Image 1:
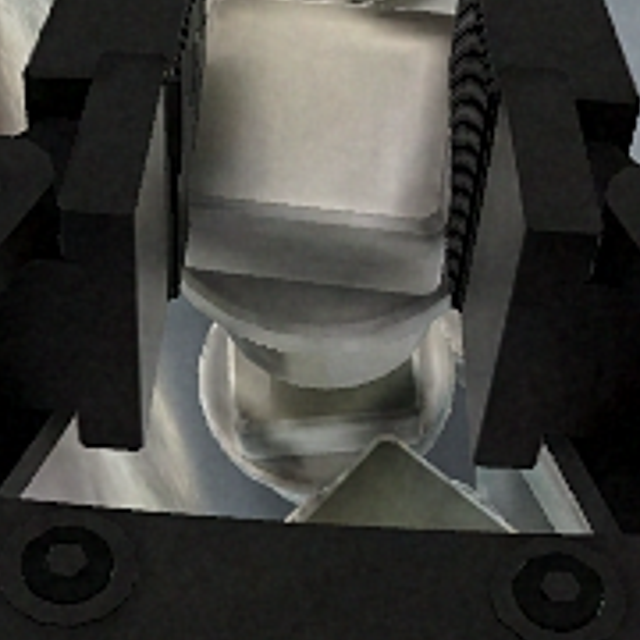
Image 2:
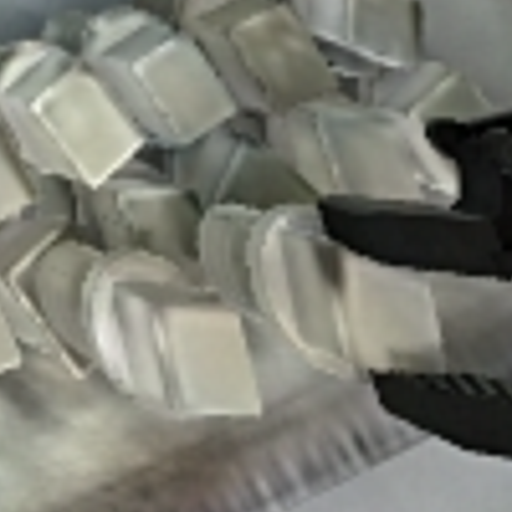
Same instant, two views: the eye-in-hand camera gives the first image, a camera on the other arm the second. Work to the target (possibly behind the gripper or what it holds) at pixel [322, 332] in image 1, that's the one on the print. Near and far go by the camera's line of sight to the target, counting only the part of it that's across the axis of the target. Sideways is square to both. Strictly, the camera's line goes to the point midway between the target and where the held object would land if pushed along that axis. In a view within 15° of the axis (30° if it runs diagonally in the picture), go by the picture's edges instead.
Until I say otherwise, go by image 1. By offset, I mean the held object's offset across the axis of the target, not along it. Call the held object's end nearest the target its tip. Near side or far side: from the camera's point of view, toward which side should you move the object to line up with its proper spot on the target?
Far side

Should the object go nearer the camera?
No

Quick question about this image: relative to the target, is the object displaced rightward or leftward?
It's displaced rightward.

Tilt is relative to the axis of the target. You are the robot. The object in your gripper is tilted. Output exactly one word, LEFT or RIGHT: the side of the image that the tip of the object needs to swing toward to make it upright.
RIGHT

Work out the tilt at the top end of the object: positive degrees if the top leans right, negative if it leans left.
+2°
